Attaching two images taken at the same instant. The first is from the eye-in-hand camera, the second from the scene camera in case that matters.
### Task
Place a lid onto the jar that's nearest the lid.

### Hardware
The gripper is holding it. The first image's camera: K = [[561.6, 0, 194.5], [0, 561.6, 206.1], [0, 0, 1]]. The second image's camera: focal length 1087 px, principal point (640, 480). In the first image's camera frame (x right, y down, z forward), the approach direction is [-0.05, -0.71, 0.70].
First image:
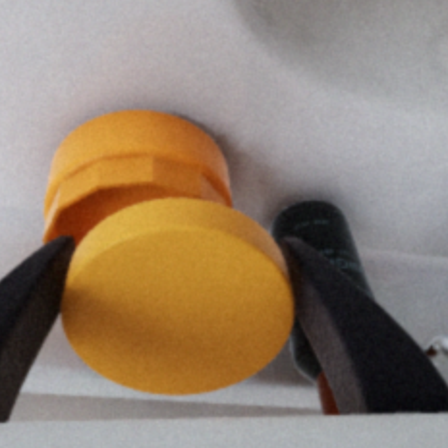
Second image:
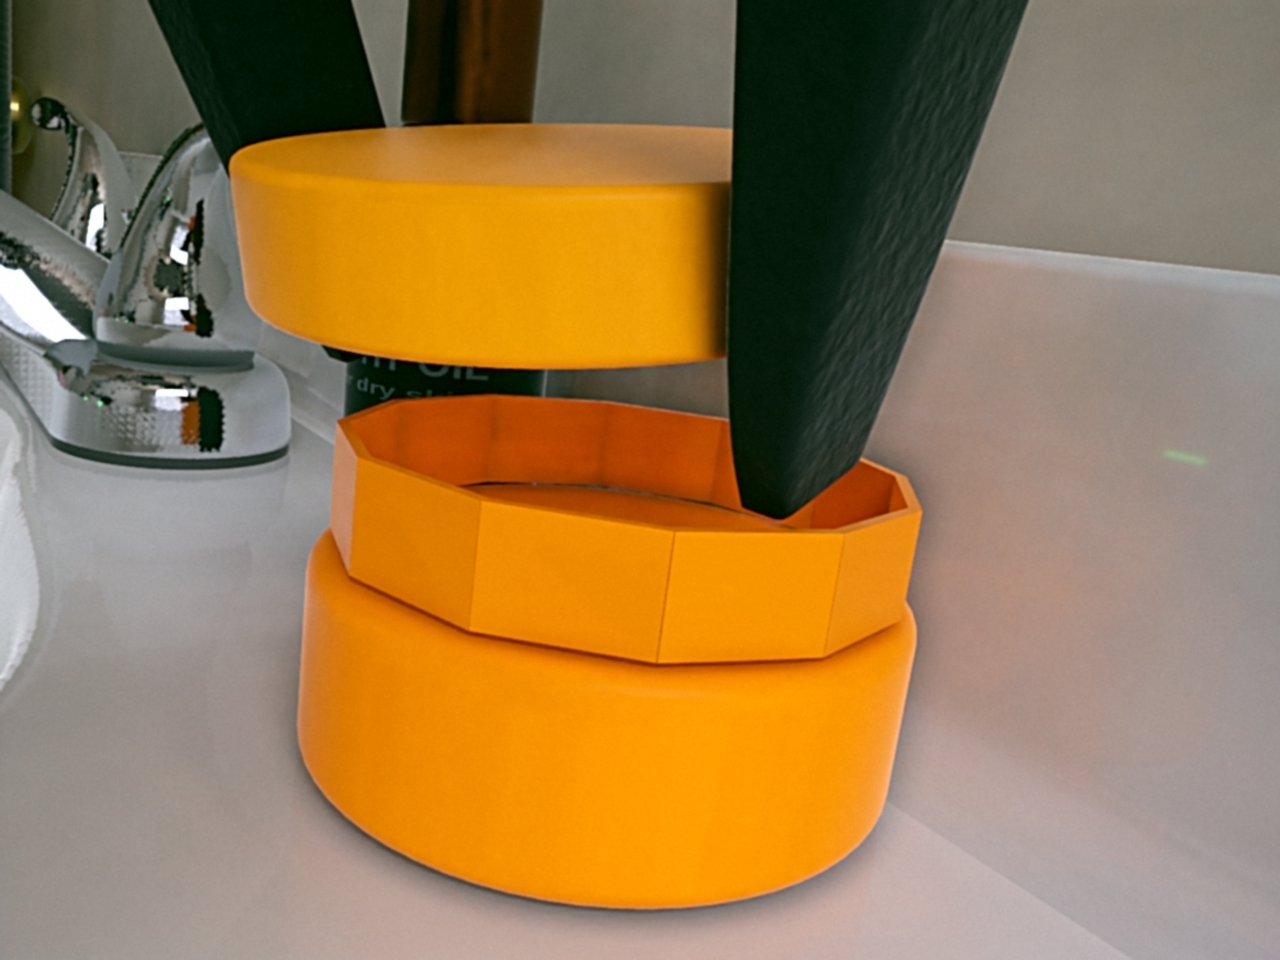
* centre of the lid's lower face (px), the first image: (178, 287)
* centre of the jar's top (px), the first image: (138, 249)
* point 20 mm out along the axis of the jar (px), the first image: (137, 295)
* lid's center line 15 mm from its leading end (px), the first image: (178, 319)
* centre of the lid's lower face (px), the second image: (568, 285)
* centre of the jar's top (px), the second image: (632, 449)
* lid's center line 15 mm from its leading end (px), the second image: (566, 157)
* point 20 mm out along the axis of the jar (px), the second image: (654, 275)
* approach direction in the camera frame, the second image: [-0.13, 0.97, 0.22]
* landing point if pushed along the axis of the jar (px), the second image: (552, 423)
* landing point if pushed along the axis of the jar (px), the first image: (177, 248)
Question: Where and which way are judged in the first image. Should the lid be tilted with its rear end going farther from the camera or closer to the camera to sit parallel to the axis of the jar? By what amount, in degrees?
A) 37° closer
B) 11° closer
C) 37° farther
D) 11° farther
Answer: D
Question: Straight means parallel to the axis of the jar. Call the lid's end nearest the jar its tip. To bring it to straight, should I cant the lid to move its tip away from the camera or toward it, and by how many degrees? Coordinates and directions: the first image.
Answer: Tip toward the camera, 11°
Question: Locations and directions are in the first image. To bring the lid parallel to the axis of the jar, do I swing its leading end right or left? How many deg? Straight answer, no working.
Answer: left, 2°
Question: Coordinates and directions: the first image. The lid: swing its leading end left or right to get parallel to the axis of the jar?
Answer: left
